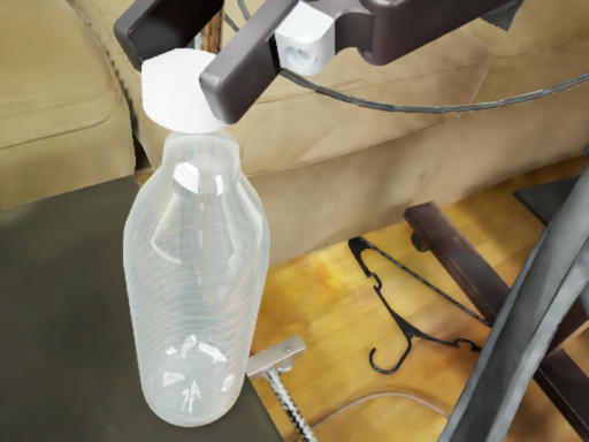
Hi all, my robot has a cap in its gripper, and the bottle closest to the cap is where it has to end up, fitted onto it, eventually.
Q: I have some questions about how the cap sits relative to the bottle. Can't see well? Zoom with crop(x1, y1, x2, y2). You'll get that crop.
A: crop(110, 50, 270, 210)
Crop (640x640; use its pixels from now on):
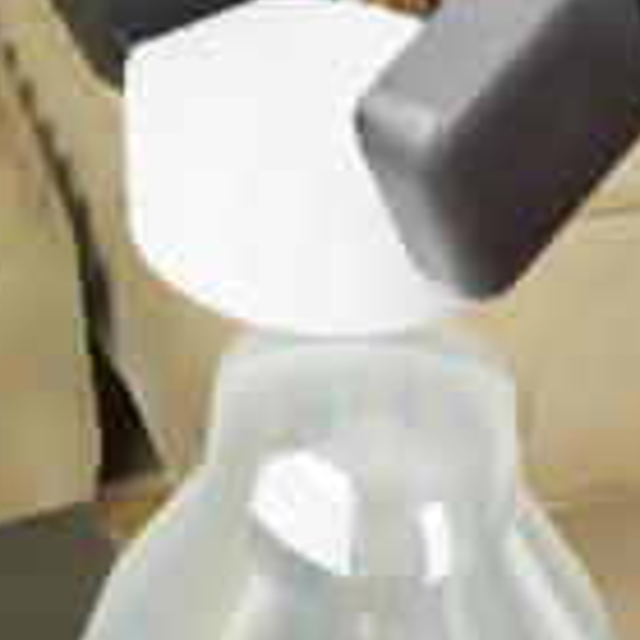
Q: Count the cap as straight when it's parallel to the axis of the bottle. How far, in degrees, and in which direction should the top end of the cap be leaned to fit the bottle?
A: 2° to the left
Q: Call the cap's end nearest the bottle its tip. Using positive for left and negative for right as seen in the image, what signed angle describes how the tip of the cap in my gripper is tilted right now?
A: 2°
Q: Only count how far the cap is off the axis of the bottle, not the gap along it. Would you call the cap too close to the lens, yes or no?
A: No
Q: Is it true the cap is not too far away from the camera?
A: No
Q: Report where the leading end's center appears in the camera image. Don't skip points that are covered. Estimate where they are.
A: [320, 225]
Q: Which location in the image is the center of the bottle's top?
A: [367, 389]
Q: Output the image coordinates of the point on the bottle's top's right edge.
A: [518, 398]
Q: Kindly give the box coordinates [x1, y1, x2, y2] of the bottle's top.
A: [213, 298, 516, 491]
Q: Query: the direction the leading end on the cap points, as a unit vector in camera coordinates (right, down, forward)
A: [-0.20, 0.69, 0.69]
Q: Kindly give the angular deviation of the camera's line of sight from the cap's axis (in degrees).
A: 57
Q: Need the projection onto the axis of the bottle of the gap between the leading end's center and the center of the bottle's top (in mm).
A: 13.0
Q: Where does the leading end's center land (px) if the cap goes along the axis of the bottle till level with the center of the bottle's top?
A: [318, 352]
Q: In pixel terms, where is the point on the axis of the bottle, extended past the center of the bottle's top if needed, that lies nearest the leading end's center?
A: [373, 263]
